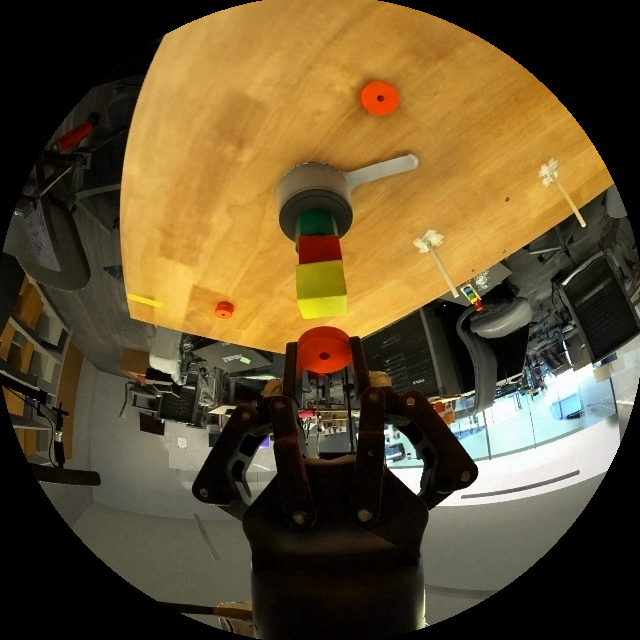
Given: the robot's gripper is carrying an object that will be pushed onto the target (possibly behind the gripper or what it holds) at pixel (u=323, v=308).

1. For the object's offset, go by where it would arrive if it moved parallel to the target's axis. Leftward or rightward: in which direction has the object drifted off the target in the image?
Leftward

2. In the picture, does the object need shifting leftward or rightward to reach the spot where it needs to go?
It needs shifting rightward.

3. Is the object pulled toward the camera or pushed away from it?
pushed

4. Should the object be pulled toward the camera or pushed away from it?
pulled

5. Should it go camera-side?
Yes.

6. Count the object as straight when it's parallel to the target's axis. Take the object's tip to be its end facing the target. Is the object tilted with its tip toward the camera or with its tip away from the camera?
It's tilted 21° with its tip away from the camera.
